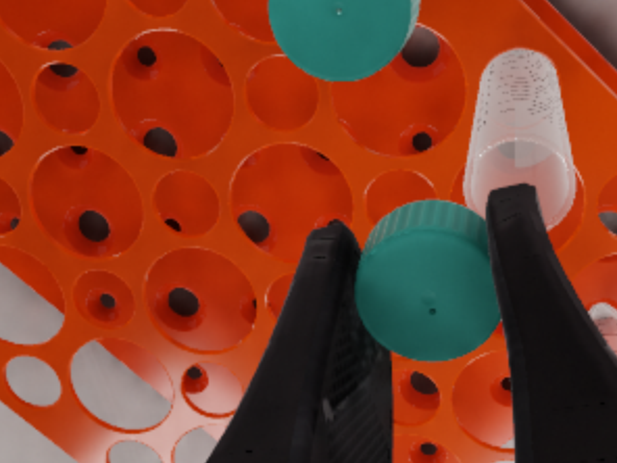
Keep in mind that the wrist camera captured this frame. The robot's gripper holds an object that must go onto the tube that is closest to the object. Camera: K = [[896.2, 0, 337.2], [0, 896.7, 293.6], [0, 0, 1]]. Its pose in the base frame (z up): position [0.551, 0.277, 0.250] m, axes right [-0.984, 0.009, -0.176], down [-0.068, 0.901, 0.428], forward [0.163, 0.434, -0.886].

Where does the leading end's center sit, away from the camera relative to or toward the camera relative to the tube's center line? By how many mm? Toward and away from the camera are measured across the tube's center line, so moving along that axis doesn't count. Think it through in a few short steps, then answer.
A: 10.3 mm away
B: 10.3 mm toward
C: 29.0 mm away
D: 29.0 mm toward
Leading end at (433, 267), tube at (519, 187)
Gap along the axis ≈ 9.4 mm
Pushed straight on, it lands at (438, 243)
Its miss has a component of 63.1 px away from the camera
Scale that way ≈ 6.11 px/mm
Offset = 63.1 / 6.11 = 10.3 mm
=> A
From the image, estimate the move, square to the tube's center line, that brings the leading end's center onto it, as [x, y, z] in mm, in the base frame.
[-11.7, -9.9, 0.0]
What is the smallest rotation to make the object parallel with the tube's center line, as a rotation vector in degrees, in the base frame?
[1, 1, 0]
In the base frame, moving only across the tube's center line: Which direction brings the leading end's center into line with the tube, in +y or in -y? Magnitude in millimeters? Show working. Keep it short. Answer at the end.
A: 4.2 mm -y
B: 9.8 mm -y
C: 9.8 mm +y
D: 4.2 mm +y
Move right ≈ 11.3 mm, along [-1.00, 0.04, 0.00]
Move away from the camera ≈ -10.3 mm, along [0.04, 1.00, 0.00]
y: 11.3 × 0.04 + -10.3 × 1.0 = -9.8 mm
=> B
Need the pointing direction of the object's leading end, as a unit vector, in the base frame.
[0.02, -0.01, -1.00]
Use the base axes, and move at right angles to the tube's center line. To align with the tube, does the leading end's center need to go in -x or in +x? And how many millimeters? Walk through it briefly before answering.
Move right ≈ 11.3 mm, along [-1.00, 0.04, 0.00]
Move away from the camera ≈ -10.3 mm, along [0.04, 1.00, 0.00]
x: 11.3 × -1.0 + -10.3 × 0.04 = -11.7 mm
=> -x, 11.7 mm
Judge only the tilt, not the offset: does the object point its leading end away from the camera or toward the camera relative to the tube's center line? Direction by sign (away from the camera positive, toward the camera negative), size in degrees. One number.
-1
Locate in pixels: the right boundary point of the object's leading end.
(506, 273)
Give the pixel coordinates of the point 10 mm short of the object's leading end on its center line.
(428, 296)
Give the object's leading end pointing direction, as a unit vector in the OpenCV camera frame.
[0.16, -0.44, 0.88]
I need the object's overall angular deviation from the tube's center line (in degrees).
1°
